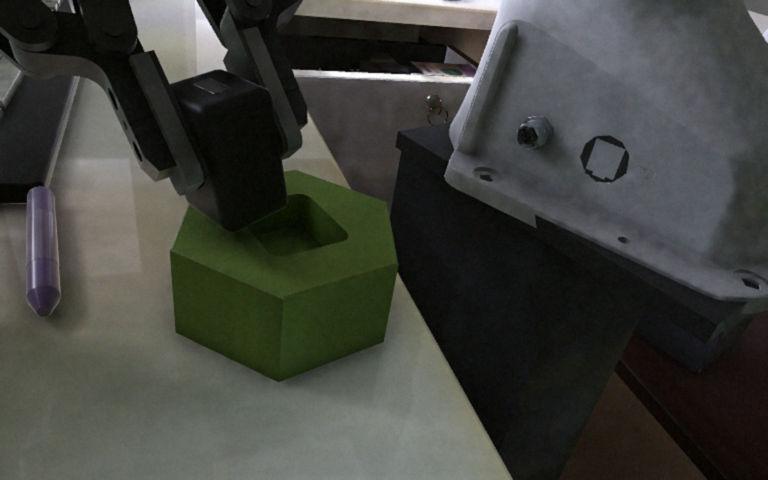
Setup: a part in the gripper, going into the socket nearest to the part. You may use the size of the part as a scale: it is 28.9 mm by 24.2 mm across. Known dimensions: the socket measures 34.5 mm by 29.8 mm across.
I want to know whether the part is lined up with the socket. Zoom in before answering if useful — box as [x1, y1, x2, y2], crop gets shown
[60, 0, 480, 420]
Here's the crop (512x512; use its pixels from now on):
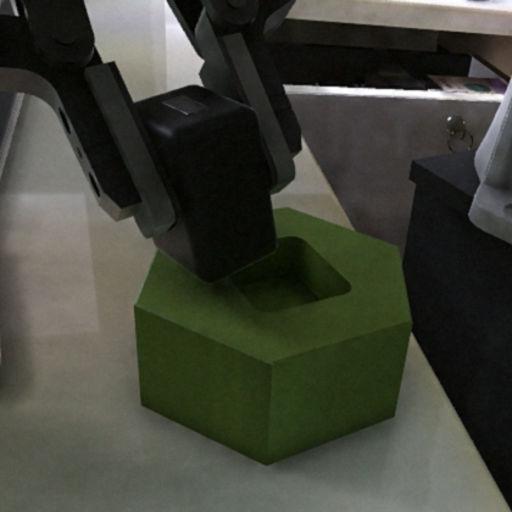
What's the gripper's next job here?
Swing the part's upper end 10° right and 2° to the far side, pivoting on its bottom. Roll it 10° clockwise, as seen from its upper end. Shift the part 17.7 mm right. Then slide it straight in.
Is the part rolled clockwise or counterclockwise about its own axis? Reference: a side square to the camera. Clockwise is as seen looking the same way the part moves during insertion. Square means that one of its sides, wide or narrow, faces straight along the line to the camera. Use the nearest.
Counterclockwise
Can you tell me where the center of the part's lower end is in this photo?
x=217, y=252
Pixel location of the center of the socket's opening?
x=281, y=270
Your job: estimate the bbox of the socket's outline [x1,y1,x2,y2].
[207, 234, 357, 315]
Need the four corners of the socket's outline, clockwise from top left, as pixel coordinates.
x=207, y=251, x=298, y=234, x=357, y=290, x=260, y=315
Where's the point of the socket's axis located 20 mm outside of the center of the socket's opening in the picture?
x=285, y=207
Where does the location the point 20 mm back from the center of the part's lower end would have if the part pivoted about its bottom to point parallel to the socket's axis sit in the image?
x=217, y=185
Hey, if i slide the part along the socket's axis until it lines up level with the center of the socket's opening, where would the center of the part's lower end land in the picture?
x=217, y=269
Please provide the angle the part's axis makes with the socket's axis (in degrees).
11
